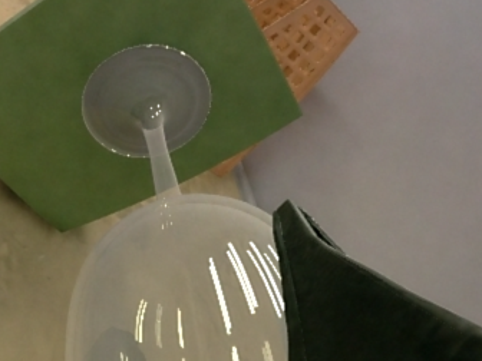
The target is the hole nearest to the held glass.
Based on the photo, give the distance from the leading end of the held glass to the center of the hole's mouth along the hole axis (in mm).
6.4
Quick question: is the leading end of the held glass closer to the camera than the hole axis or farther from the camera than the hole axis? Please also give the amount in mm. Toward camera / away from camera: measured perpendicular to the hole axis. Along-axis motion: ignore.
4.0 mm closer
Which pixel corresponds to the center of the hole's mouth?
[148, 104]
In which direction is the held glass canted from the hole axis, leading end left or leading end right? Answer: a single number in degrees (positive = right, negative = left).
-5
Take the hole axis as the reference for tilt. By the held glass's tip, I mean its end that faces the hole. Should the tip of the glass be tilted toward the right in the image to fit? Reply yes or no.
yes
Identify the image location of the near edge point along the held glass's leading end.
[141, 44]
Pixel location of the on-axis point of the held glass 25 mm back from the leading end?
[153, 130]
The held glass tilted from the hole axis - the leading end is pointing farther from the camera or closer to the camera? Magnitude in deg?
1° farther
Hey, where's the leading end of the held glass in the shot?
[147, 104]
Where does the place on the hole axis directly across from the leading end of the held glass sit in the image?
[149, 110]
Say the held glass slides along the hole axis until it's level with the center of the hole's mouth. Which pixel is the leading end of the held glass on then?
[146, 98]
